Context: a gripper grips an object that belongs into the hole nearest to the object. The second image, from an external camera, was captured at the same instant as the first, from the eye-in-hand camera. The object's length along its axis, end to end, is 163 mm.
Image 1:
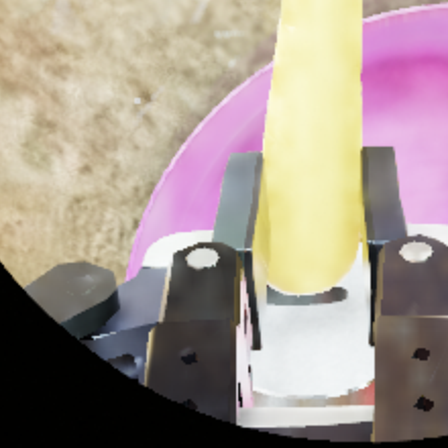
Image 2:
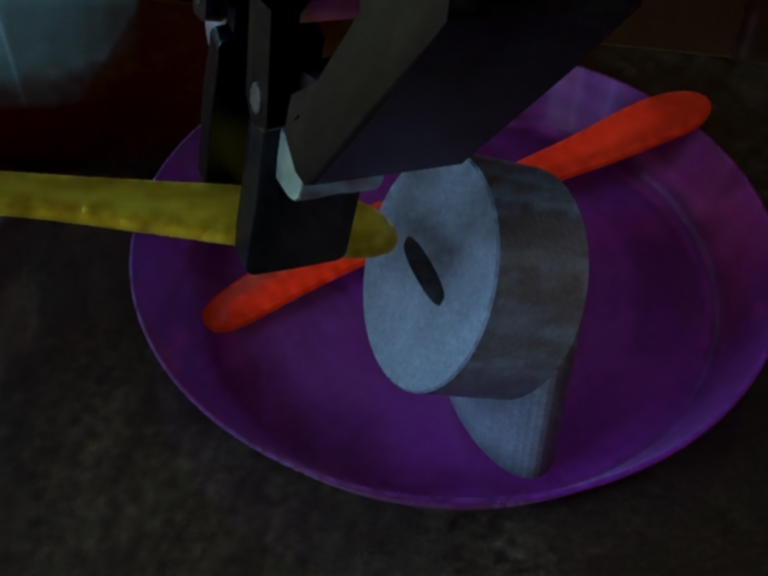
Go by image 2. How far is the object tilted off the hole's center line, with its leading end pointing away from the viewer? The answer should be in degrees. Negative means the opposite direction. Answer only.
1

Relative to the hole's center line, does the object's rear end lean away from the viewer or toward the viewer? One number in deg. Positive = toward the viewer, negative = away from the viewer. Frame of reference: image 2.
1

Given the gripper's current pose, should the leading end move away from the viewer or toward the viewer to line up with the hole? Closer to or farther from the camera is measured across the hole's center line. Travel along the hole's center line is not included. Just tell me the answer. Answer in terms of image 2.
Away

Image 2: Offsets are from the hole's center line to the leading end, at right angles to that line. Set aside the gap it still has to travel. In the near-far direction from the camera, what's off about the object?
It's too near the camera.

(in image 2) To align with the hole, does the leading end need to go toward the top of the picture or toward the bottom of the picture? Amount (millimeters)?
Down, 8.2 mm

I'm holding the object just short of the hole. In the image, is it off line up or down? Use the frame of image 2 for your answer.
up
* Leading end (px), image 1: [305, 292]
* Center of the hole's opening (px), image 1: [299, 294]
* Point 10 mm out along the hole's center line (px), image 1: [302, 267]
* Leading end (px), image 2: [392, 228]
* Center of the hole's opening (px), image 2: [423, 269]
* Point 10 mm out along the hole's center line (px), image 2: [386, 264]
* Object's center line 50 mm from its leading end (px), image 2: [177, 213]
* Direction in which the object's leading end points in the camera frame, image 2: [0.85, 0.03, 0.52]
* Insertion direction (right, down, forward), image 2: [0.86, 0.11, 0.50]
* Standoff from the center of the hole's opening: 13.2 mm
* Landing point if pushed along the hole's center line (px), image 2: [442, 237]
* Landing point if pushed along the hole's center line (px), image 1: [301, 328]

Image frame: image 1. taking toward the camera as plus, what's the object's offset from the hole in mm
+9.9 mm

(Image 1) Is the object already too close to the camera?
Yes
